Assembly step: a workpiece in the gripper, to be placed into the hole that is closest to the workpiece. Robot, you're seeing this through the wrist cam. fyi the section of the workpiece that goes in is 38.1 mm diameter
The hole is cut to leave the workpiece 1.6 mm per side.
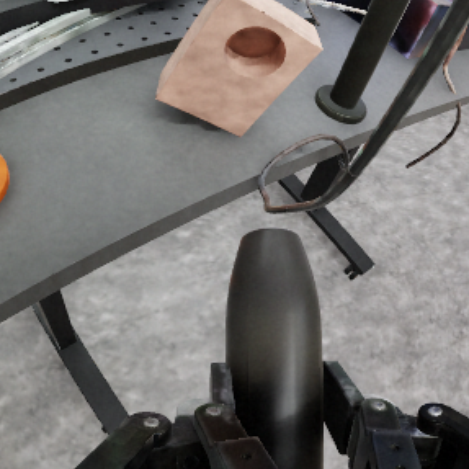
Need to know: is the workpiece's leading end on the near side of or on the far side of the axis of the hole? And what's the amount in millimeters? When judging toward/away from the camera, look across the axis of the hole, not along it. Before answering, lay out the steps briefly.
Leading end at [270, 236], hole at [254, 52]
Gap along the axis ≈ 153.0 mm
Pushed straight in, it lands at [256, 55]
Its miss has a component of 2.3 px to the far side
Scale that way ≈ 1.25 px/mm
Offset = 2.3 / 1.25 = 1.8 mm
Answer: Far side, 1.8 mm

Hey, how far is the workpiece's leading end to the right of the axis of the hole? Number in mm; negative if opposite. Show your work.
Leading end at [270, 236], hole at [254, 52]
Gap along the axis ≈ 153.0 mm
Pushed straight in, it lands at [256, 55]
Its miss has a component of 1.0 px right
Scale that way ≈ 1.52 px/mm
Offset = 1.0 / 1.52 = 0.7 mm
Answer: 0.7

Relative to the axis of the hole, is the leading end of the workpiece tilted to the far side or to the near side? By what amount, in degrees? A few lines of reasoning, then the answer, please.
If it were straight, the workpiece would be seen about 54° from end-on
It's seen about 69° from end-on
Its back end leans 69 - 54 = 15° to the far side, so its leading end points to the near side
Answer: Near side, 15°

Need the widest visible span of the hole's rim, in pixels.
62 px

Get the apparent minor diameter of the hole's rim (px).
51 px

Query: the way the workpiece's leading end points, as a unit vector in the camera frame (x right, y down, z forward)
[0.01, -0.99, 0.17]

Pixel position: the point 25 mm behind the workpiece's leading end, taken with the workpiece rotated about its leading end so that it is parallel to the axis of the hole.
[272, 287]
